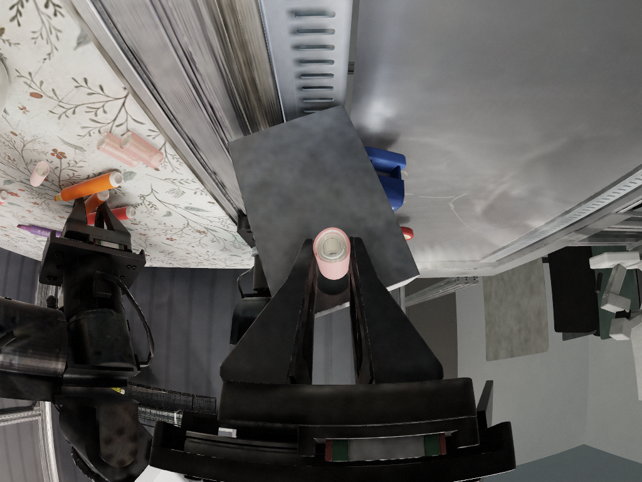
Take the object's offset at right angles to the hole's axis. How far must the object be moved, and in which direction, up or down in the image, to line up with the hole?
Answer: 5.6 mm down
